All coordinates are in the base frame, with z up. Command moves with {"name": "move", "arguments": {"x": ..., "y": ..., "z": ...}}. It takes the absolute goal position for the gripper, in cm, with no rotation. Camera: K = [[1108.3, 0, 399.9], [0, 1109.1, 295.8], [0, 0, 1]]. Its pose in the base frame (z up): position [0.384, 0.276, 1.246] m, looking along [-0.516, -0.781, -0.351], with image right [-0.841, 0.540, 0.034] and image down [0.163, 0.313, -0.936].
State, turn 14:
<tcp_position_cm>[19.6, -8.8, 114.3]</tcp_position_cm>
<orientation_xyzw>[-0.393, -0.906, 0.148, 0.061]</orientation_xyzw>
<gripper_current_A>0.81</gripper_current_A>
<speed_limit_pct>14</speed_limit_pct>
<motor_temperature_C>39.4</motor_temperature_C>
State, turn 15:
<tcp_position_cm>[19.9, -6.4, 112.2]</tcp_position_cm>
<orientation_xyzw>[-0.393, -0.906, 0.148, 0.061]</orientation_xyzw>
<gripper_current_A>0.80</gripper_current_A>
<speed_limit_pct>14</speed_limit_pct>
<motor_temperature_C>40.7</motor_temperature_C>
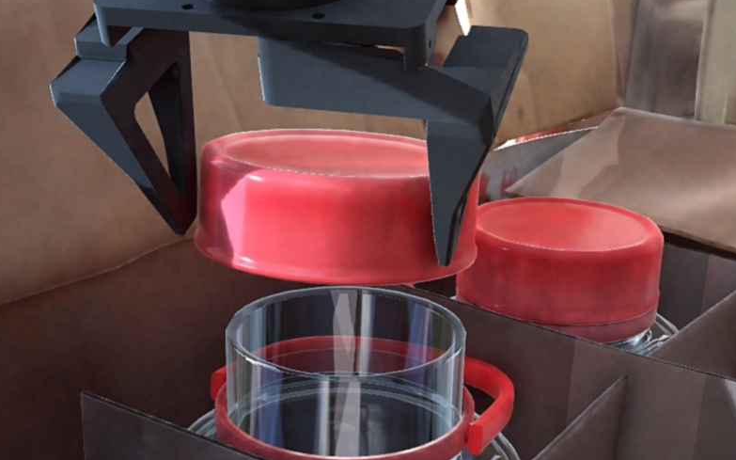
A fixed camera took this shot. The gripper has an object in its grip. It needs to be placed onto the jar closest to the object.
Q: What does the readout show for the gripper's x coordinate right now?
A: 19.9
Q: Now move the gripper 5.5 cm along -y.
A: {"name": "move", "arguments": {"x": 19.9, "y": -11.9, "z": 112.2}}
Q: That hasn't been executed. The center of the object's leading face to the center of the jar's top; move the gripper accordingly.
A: {"name": "move", "arguments": {"x": 19.0, "y": -7.0, "z": 108.3}}
